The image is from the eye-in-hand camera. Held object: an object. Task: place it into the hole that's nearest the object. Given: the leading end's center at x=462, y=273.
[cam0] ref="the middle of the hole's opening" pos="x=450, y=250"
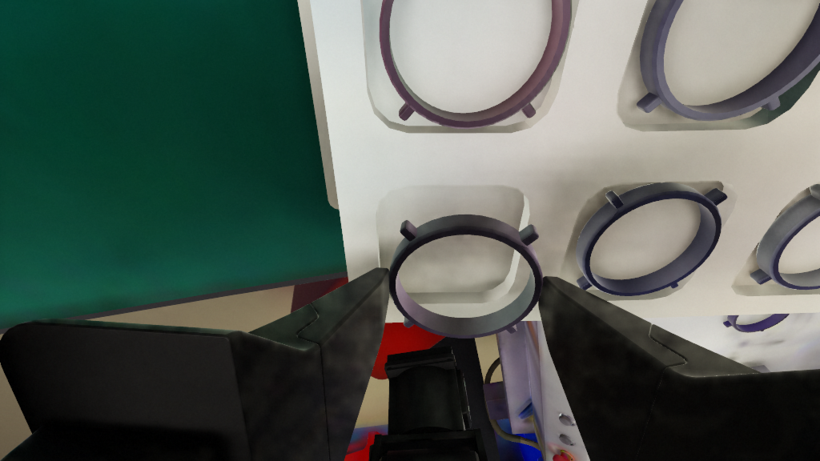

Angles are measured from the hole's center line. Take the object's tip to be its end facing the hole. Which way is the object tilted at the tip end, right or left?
Right
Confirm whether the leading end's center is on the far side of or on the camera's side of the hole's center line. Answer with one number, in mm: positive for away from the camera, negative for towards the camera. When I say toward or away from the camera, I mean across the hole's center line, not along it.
0
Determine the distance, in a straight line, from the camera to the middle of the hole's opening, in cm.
12.8 cm
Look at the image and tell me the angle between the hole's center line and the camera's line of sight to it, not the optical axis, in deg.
38.4
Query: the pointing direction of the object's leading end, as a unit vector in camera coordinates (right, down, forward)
[0.08, -0.58, 0.81]
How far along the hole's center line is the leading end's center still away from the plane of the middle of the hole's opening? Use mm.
13 mm
